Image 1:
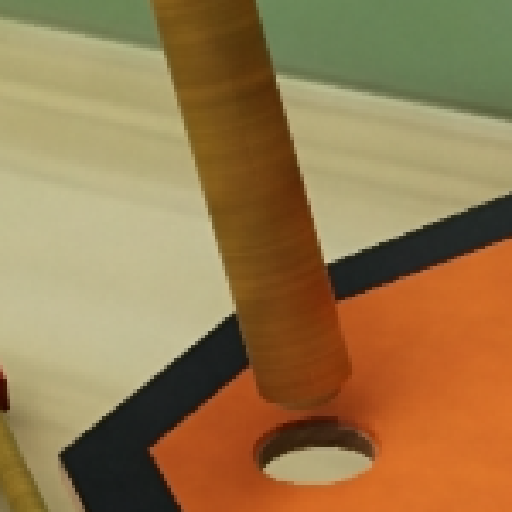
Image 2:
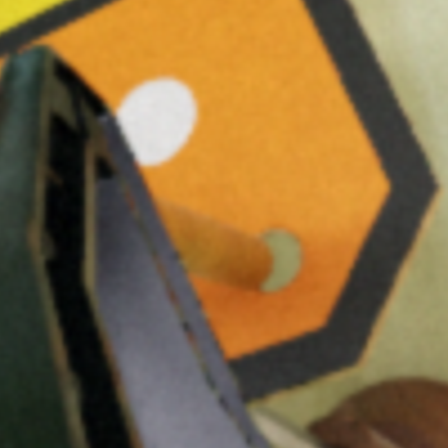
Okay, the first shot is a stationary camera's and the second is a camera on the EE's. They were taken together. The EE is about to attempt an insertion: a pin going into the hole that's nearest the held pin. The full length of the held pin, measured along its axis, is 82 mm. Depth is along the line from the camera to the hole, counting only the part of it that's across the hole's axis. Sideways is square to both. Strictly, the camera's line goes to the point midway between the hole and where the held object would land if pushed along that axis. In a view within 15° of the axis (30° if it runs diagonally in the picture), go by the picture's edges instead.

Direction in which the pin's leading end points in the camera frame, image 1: [0.24, 0.91, 0.34]

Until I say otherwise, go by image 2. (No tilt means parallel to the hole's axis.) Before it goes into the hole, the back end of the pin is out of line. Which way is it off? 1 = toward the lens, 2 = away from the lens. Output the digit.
1
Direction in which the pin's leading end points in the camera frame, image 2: [0.37, 0.36, 0.86]
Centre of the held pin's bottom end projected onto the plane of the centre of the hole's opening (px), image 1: (312, 436)
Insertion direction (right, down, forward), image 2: [0.43, 0.52, 0.74]
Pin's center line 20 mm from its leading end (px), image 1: (249, 172)

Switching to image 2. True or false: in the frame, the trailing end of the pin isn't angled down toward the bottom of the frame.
False

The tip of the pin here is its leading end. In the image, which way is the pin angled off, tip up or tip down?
Tip up
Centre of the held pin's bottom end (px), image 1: (309, 396)
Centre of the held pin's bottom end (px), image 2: (251, 264)
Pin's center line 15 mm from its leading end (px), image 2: (211, 250)
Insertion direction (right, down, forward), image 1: [0.06, 0.90, 0.44]
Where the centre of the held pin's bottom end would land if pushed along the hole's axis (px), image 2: (262, 272)
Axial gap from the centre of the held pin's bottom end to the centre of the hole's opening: 3.8 mm
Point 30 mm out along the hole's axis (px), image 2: (179, 185)
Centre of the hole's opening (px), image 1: (316, 450)
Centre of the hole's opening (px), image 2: (271, 259)
